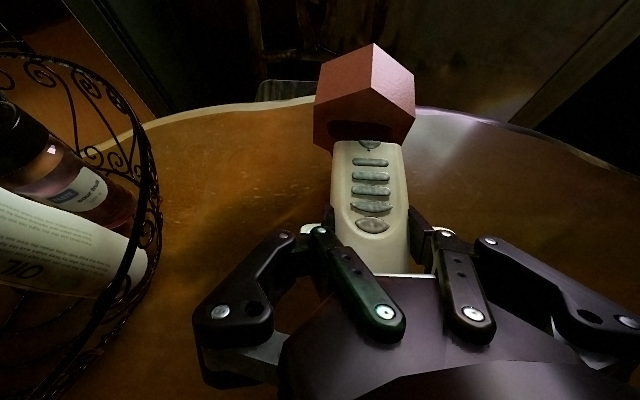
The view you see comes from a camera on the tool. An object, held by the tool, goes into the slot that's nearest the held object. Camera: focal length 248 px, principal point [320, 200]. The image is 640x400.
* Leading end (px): [365, 148]
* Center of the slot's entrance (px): [359, 132]
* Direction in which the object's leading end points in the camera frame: [0.04, -0.92, 0.39]
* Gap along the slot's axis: 19.2 mm
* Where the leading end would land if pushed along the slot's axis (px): [367, 128]
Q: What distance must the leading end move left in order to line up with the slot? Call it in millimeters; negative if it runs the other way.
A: 6.1
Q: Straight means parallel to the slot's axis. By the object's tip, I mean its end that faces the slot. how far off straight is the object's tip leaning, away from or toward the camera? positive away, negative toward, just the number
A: -3.7°
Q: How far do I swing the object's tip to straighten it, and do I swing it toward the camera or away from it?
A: 3.7°, away from the camera
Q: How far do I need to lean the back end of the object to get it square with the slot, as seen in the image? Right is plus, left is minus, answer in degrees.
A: -4.7°
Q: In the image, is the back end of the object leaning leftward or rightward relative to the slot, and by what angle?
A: Rightward, 4.7°
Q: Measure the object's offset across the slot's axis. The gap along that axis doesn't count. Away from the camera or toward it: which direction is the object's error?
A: Toward the camera.
